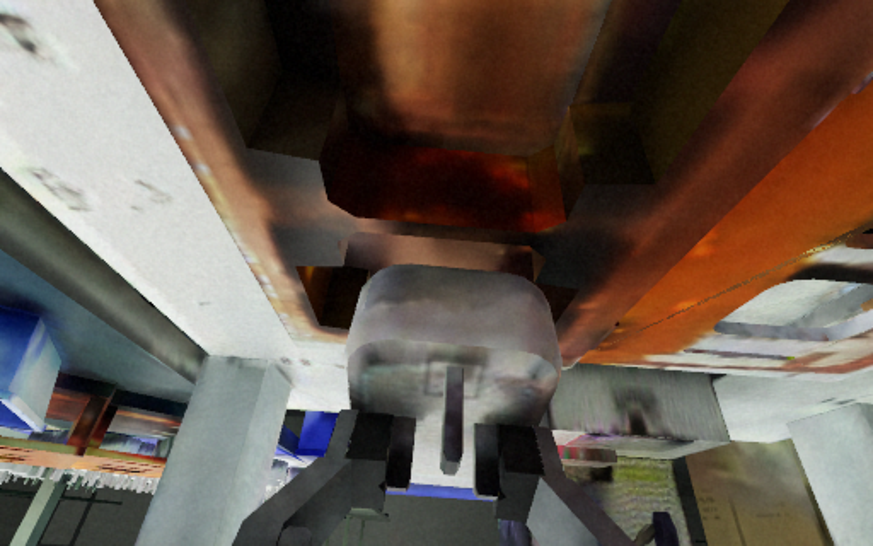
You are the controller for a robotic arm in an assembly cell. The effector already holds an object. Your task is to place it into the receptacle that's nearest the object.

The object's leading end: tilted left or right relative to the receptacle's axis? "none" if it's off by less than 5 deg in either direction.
none

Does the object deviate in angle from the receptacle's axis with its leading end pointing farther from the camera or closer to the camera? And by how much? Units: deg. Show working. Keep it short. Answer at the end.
If it were straight, the object would be seen about 68° from end-on
It's seen about 51° from end-on
Its tail end leans 68 - 51 = 17° closer to the camera, so its leading end points farther from the camera
Final answer: Farther, 17 deg

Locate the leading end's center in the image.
(446,349)

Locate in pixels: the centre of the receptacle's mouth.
(433,309)

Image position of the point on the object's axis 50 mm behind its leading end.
(439,507)

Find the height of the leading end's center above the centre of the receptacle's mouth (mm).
15.4 mm

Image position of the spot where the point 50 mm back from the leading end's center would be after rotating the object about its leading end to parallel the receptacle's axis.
(438,518)

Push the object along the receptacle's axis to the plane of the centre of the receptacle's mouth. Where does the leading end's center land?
(448,310)

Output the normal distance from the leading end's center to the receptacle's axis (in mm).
5.3 mm
